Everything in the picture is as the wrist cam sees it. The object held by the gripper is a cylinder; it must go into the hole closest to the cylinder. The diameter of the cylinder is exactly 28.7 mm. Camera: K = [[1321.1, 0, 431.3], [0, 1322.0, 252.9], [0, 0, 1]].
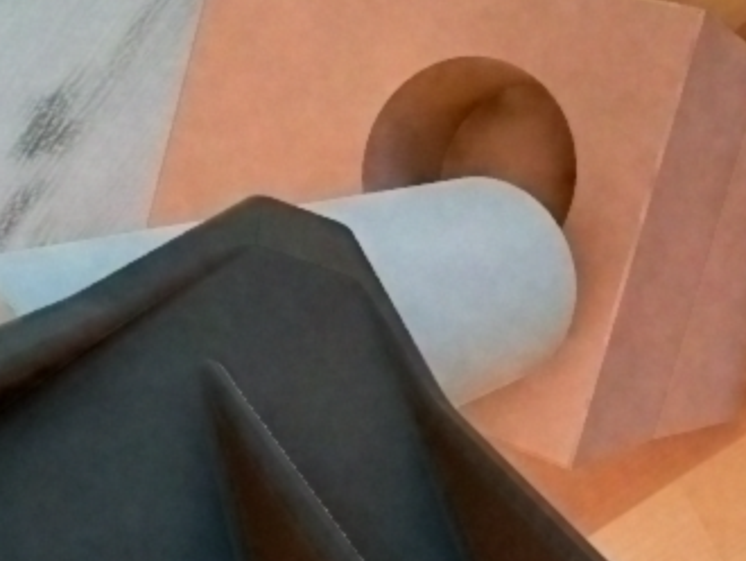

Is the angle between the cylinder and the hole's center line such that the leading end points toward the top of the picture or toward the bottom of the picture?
Up
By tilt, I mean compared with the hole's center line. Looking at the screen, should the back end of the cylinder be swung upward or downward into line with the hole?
upward
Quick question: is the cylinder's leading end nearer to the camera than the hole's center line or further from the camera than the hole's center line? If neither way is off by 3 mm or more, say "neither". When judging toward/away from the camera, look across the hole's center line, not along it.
Nearer
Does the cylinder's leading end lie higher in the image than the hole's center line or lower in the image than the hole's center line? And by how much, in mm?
15 mm lower
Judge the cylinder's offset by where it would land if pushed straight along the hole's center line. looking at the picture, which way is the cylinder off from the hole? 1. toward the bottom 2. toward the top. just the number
1
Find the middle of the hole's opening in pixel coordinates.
(465, 172)
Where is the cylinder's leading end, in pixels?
(482, 280)
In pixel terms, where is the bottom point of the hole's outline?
(452, 288)
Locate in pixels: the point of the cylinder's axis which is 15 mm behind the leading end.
(426, 297)
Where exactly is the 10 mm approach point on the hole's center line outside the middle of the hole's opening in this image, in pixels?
(435, 166)
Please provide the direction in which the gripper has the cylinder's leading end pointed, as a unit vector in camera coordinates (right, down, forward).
[0.51, -0.13, 0.85]
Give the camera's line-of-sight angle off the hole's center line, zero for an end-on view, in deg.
24
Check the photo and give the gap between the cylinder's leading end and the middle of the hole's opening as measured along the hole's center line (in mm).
3
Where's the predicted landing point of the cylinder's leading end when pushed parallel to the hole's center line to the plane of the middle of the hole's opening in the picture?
(490, 280)
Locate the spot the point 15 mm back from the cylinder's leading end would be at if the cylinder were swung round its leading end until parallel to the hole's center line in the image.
(436, 279)
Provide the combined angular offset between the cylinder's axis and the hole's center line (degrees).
11
